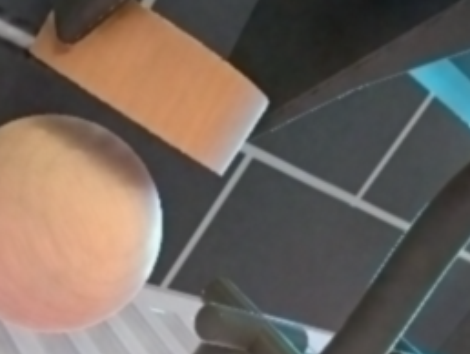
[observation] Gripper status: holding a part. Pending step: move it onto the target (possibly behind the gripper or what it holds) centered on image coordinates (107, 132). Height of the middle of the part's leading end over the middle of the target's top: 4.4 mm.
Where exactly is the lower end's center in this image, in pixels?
(126, 114)

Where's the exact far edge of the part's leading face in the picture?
(126, 113)

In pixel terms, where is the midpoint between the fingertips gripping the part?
(141, 76)

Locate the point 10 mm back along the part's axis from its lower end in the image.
(156, 67)

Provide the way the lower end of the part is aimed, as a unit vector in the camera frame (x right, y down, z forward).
[-0.54, 0.83, 0.15]

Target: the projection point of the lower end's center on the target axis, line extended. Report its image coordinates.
(120, 111)

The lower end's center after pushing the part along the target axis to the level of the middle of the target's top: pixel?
(114, 135)

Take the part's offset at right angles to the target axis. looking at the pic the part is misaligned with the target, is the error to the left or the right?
to the right

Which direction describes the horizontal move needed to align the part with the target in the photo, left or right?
Left

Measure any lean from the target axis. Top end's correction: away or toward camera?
toward

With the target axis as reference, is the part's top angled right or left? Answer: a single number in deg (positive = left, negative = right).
-1.1

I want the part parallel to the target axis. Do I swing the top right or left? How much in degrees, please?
1.1 degrees left

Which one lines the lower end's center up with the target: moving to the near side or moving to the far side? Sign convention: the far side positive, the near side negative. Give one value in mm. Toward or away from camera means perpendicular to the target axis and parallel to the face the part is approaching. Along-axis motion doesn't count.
-1.3
